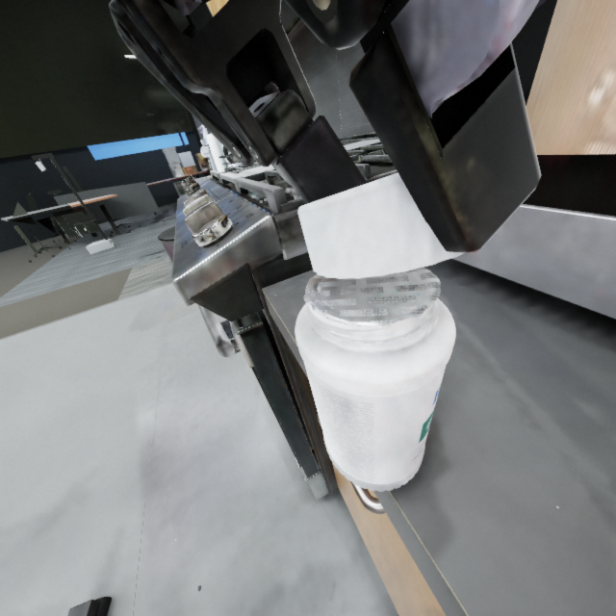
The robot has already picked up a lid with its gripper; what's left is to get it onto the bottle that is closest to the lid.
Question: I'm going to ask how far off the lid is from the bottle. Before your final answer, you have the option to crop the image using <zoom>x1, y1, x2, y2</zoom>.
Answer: <zoom>250, 90, 560, 400</zoom>
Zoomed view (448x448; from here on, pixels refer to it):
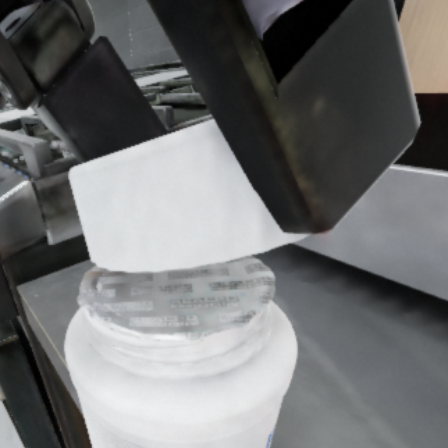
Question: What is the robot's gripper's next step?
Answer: Tilt the lid's top 11° to the right and 10° nearer to the camera, pivoting on its lower end. Shift the lid 7 mm to the left and 8 mm nearer to the camera. Then slide it straight on.
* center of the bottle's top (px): [169, 277]
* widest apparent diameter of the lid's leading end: 271 px
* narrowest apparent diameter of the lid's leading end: 64 px
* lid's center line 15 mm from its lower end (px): [192, 151]
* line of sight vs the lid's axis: 76°
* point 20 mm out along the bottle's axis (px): [167, 183]
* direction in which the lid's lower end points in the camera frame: [0.29, 0.87, 0.39]
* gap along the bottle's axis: 8 mm
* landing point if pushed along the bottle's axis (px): [203, 257]
